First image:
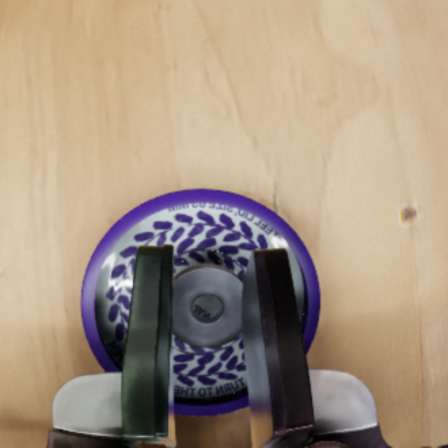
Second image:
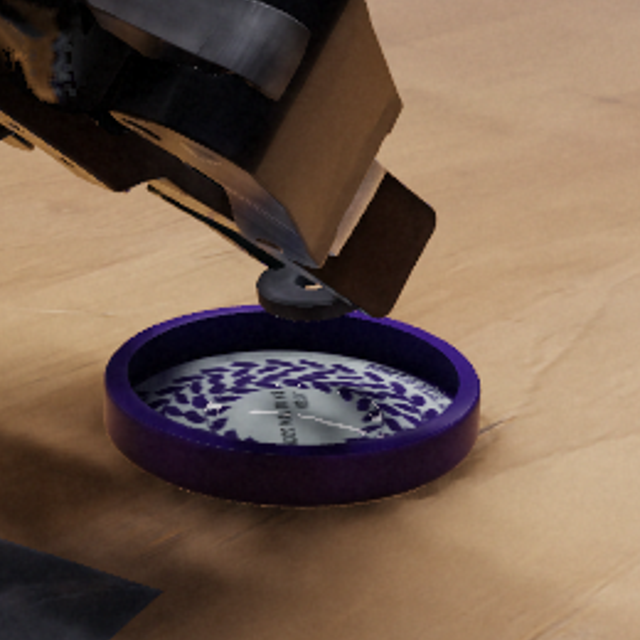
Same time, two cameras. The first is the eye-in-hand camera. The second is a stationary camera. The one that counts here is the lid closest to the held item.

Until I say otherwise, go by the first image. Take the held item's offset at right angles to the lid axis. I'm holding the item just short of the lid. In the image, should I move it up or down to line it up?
down
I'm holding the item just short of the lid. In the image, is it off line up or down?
up
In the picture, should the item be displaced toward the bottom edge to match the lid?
Yes
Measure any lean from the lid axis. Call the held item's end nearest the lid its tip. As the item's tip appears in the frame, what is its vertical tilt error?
Tip tilted up
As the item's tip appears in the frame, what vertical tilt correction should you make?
Tip tilted down
